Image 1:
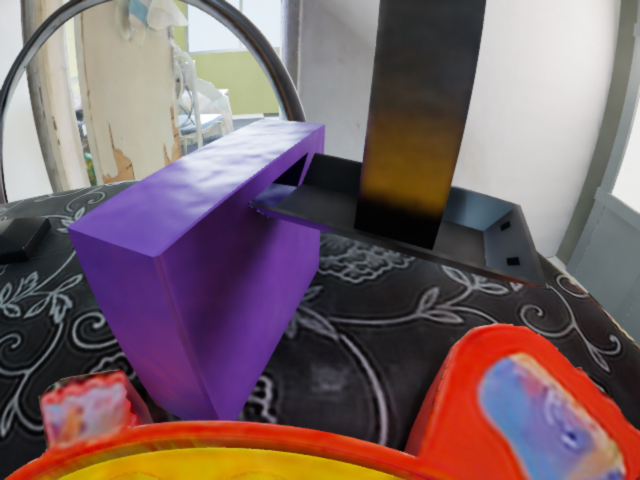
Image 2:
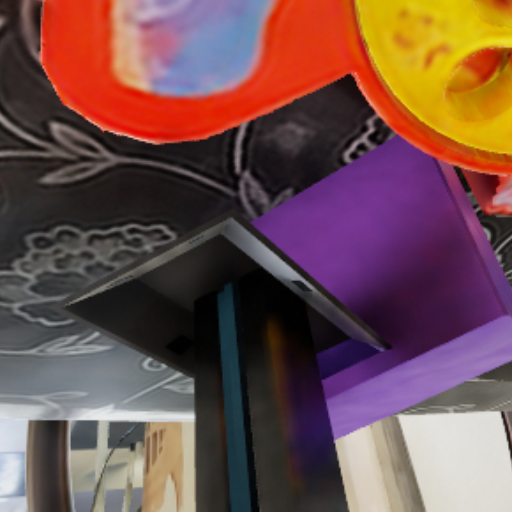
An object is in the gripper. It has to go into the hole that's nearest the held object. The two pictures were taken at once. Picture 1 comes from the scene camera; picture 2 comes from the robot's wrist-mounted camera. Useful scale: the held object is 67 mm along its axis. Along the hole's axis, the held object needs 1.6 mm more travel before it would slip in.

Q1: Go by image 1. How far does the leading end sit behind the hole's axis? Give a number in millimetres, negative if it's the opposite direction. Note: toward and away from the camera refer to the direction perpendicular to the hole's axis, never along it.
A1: -1.6

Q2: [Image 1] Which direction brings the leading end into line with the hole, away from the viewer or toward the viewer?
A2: away

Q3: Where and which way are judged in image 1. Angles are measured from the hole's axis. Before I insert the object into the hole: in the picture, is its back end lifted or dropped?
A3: Dropped

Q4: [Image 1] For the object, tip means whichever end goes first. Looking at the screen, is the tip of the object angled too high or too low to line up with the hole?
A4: Too high

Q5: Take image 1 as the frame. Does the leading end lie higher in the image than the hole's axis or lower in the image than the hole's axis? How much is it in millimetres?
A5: higher, 0.3 mm

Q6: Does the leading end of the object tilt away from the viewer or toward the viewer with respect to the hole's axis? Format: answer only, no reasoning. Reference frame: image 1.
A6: away

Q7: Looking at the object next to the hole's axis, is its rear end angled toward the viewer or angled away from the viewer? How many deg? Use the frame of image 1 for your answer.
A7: toward, 3 degrees
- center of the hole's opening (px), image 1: (283, 187)
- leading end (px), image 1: (287, 186)
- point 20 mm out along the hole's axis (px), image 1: (352, 198)
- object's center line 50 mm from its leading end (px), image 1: (467, 233)
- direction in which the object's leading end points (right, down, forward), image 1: [-0.93, -0.27, 0.27]
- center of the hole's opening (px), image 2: (318, 364)
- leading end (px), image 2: (319, 364)
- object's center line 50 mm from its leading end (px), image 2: (197, 281)
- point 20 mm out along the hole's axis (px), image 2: (272, 342)
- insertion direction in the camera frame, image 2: [0.51, 0.50, 0.70]
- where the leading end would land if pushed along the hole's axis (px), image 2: (322, 366)
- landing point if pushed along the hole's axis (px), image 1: (282, 185)

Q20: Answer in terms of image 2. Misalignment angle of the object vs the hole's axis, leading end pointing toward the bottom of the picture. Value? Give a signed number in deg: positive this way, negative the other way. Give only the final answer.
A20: 4

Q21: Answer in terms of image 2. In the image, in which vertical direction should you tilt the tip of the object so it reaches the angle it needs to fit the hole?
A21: Up
